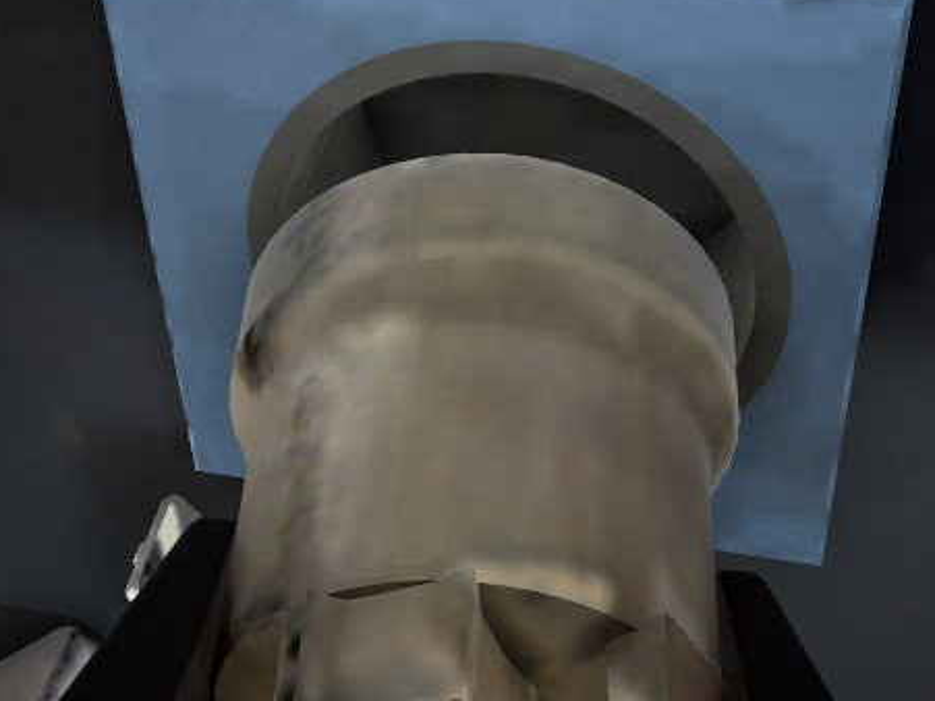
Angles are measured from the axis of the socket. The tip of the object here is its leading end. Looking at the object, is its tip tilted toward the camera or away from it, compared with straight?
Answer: toward
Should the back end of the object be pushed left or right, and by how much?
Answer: Left, 10°
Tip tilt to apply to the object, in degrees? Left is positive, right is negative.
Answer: -10°
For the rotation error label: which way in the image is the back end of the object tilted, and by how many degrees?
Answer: Right, 10°
